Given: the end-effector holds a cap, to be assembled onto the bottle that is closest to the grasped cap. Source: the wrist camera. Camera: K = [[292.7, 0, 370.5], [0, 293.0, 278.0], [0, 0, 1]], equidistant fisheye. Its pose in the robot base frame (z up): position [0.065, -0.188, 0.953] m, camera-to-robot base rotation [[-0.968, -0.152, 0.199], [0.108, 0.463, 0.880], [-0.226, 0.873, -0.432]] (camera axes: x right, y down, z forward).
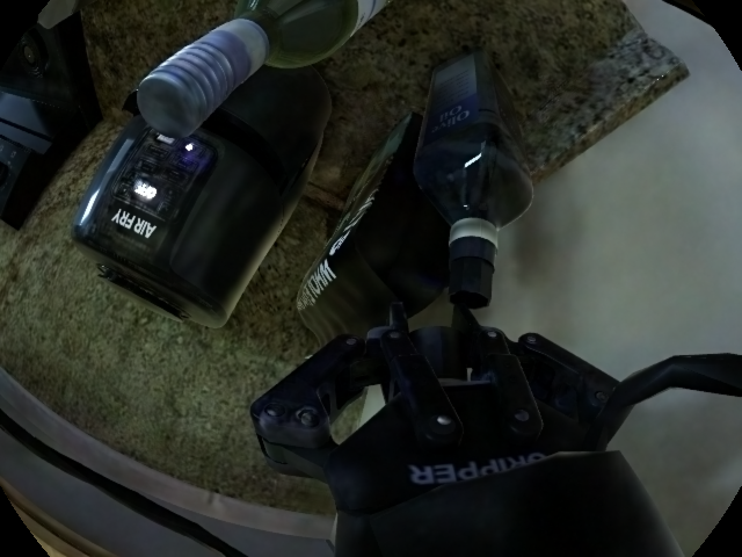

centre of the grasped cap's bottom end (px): (433, 339)
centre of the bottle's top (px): (469, 300)
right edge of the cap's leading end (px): (463, 337)
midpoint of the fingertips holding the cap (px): (428, 316)
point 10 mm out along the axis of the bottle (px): (467, 316)
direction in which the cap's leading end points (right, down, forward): [0.04, -0.81, 0.59]
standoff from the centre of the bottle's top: 27.2 mm
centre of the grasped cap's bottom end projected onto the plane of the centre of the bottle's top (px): (440, 293)
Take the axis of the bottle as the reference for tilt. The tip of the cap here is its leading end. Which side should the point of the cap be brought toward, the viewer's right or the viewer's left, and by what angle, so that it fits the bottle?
The viewer's right, 12°
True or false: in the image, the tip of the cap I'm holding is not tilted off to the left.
False
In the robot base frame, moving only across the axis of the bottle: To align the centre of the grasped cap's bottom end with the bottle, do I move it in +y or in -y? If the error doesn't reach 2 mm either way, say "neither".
+y
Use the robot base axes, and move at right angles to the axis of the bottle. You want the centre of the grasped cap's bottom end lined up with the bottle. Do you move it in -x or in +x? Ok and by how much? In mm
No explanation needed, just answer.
-x, 17.3 mm
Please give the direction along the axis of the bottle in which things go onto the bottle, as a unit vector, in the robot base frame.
[0.00, 0.00, -1.00]
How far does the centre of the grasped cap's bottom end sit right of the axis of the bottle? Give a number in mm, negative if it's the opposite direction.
-16.8
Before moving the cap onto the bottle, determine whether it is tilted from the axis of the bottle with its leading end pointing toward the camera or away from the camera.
away
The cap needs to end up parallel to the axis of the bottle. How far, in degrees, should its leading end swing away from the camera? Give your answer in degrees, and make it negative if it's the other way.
-7
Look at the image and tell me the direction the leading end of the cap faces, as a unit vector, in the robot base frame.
[0.20, 0.15, -0.97]
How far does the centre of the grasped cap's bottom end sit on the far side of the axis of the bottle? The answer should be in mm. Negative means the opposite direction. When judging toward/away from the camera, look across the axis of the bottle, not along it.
-5.8
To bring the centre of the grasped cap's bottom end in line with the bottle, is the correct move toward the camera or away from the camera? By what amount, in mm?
away, 5.8 mm
